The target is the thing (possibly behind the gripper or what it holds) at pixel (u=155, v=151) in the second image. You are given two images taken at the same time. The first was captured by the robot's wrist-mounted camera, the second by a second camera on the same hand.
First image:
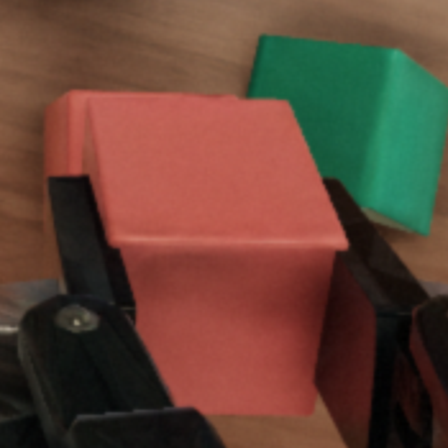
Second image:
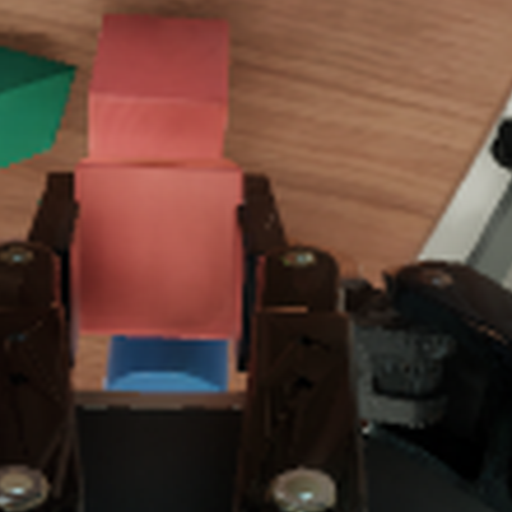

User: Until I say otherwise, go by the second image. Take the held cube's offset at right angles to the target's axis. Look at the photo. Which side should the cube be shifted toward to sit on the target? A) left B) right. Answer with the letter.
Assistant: A
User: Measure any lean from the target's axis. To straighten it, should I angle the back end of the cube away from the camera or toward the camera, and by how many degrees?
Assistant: Away from the camera, 41 degrees
